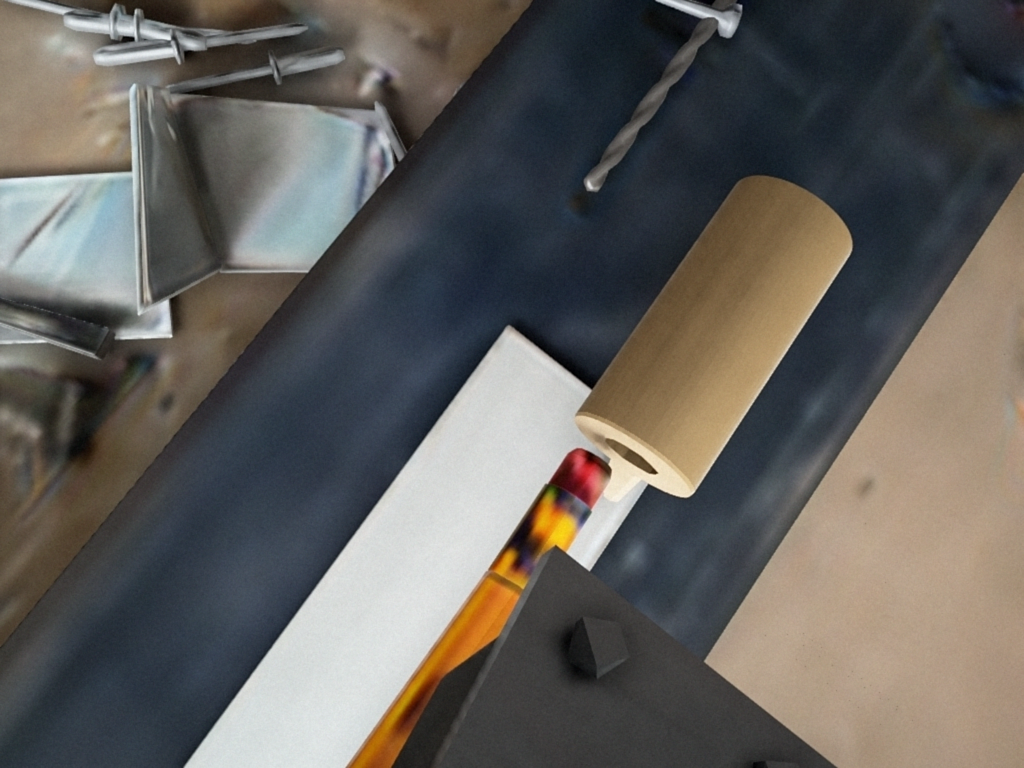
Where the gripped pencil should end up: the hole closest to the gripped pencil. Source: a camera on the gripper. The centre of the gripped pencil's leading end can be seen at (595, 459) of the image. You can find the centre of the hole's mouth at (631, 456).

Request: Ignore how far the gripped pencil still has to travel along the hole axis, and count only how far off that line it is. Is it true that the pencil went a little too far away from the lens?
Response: Yes

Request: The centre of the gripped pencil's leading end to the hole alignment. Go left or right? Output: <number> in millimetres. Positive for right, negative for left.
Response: 4.2

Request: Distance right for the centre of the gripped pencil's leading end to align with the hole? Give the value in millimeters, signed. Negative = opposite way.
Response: 4.2

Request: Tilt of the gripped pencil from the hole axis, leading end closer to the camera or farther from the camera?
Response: farther

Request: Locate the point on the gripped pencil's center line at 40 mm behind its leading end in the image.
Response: (437, 687)

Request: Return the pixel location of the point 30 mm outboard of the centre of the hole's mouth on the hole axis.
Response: (516, 626)

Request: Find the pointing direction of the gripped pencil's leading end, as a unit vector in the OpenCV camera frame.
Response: [0.57, -0.77, 0.30]

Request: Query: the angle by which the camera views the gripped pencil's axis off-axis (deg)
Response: 73°

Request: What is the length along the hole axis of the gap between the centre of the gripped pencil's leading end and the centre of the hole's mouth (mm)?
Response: 3.1 mm

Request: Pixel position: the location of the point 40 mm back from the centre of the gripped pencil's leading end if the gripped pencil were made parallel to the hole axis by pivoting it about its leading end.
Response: (439, 686)

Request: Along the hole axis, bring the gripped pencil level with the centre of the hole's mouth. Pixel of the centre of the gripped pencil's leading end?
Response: (606, 442)
